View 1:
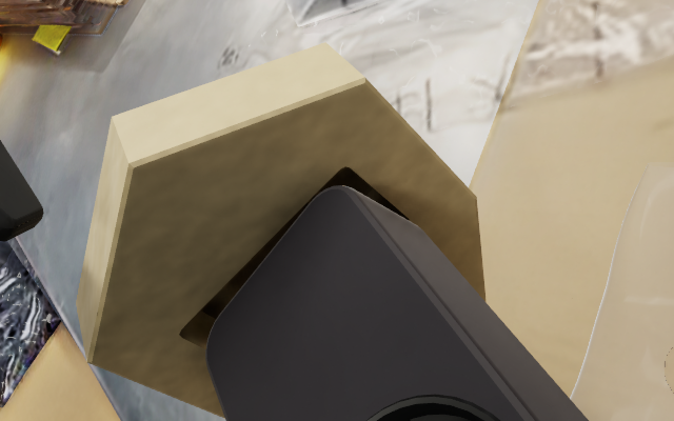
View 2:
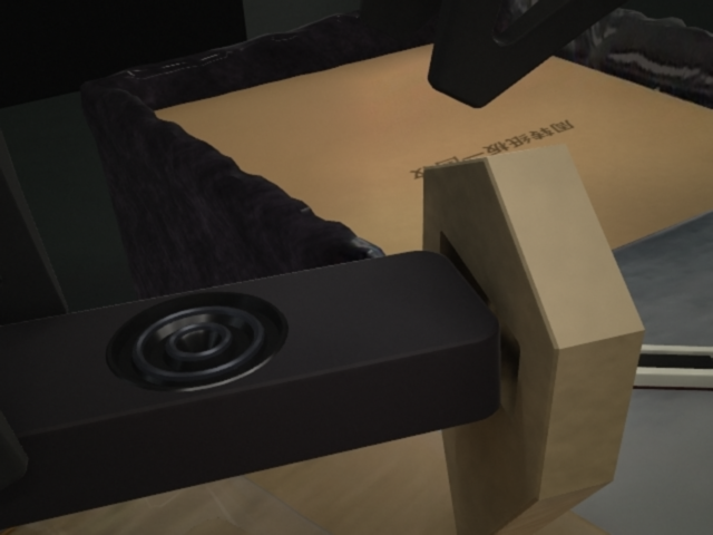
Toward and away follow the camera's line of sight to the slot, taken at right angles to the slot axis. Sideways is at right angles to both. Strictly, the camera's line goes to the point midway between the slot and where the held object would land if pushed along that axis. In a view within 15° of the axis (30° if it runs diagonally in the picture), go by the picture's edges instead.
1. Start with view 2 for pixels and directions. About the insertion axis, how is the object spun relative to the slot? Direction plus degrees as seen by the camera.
CCW 8°
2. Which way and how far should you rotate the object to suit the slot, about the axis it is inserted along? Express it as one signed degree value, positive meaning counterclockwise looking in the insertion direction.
-8°
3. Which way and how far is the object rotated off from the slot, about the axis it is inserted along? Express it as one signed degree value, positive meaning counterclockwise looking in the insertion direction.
+8°
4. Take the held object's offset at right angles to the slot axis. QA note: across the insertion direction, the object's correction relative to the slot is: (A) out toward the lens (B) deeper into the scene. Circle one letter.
B
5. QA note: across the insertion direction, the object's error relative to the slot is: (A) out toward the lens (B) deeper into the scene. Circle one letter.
A
